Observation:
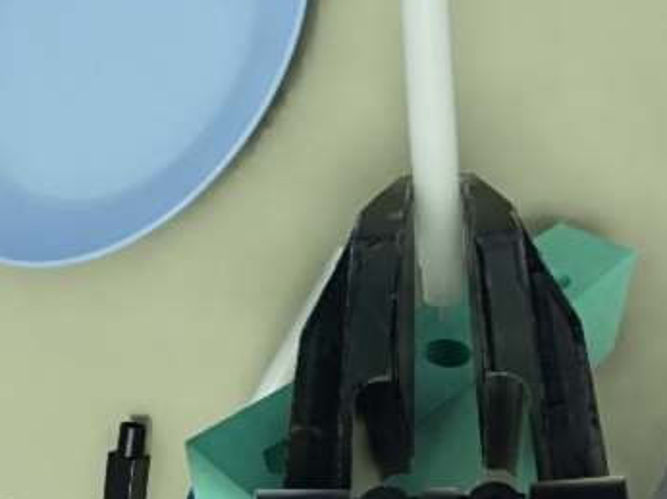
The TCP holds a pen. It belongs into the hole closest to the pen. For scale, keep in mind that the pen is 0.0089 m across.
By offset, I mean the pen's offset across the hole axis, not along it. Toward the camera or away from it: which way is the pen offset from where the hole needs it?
Away

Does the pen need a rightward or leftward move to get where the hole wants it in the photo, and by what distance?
Rightward, 1.0 mm

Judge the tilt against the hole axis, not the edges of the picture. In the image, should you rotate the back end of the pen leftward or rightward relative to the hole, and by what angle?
Rightward, 8.1°
